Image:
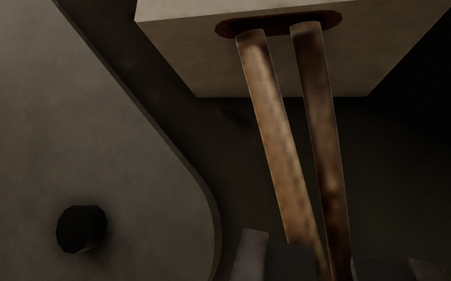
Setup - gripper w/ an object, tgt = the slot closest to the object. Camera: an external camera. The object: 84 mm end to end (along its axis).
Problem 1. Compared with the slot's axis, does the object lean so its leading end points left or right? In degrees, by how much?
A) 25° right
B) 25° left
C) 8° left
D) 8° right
C

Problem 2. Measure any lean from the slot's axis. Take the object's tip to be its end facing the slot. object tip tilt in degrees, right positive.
-8

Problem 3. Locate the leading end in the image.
(274, 27)

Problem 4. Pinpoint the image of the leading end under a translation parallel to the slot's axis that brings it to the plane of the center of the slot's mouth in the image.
(274, 25)

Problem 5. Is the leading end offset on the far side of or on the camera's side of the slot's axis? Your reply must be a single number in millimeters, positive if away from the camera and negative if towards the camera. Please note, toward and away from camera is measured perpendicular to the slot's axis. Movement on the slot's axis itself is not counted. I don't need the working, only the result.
-0.2

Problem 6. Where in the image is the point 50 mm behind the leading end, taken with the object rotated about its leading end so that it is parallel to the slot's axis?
(283, 234)

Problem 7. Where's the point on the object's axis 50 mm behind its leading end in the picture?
(321, 236)

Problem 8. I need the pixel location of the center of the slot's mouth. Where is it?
(273, 26)

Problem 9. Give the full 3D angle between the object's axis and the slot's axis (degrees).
9°
